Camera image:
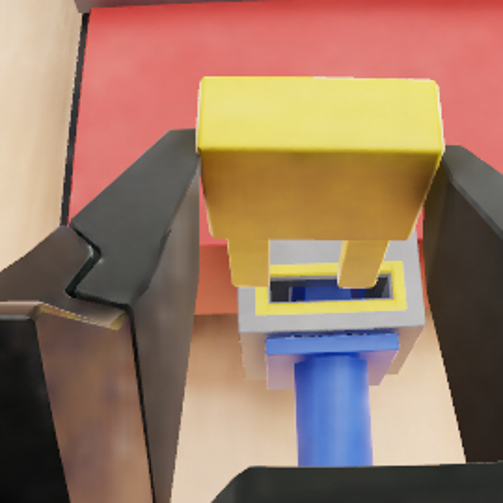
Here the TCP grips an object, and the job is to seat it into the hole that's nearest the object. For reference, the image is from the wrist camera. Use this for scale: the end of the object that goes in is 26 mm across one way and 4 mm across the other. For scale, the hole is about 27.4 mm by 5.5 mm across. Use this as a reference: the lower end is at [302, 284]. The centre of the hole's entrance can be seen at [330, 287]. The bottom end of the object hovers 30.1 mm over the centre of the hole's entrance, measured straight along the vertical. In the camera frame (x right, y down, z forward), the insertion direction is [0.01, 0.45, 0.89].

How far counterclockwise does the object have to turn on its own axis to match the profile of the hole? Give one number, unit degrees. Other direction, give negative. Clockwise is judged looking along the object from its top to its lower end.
2
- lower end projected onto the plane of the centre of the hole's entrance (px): [299, 330]
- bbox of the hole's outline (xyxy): [267, 271, 394, 303]
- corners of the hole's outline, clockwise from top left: [267, 276], [391, 271], [394, 299], [268, 303]
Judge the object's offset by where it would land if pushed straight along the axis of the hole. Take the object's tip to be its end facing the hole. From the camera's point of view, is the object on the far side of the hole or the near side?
The near side
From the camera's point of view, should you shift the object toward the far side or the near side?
The far side
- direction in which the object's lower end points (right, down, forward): [0.01, 0.44, 0.90]
